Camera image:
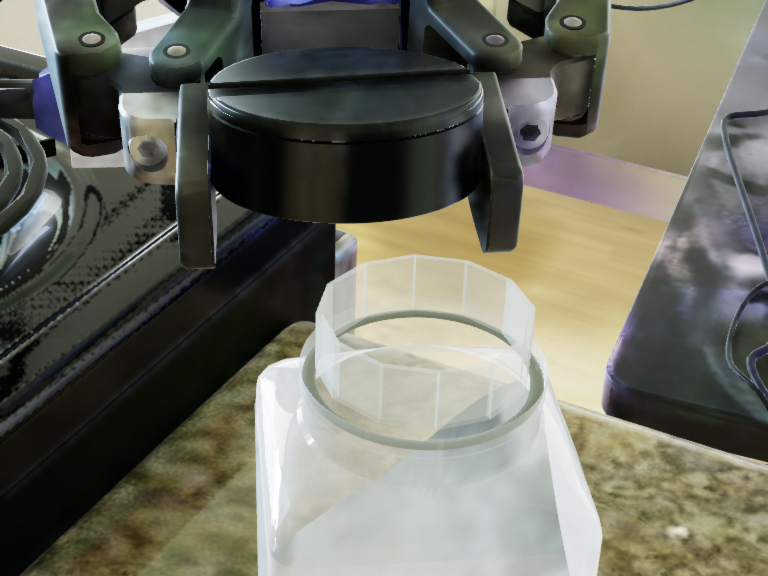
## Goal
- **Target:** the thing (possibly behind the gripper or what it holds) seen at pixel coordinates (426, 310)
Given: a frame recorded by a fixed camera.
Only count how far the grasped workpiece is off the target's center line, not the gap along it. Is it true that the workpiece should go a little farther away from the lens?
Yes
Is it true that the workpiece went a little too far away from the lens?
No
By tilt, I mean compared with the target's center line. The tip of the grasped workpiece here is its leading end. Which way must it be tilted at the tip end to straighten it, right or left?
left
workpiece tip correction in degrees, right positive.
-2
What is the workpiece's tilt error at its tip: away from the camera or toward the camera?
The tip is off by 7° toward the camera.
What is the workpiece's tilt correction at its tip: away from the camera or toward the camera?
The tip needs 7° away from the camera.
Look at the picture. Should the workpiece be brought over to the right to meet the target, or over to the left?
right
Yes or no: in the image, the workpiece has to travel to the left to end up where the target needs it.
No
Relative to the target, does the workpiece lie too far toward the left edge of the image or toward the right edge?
It lies too far toward the left edge.
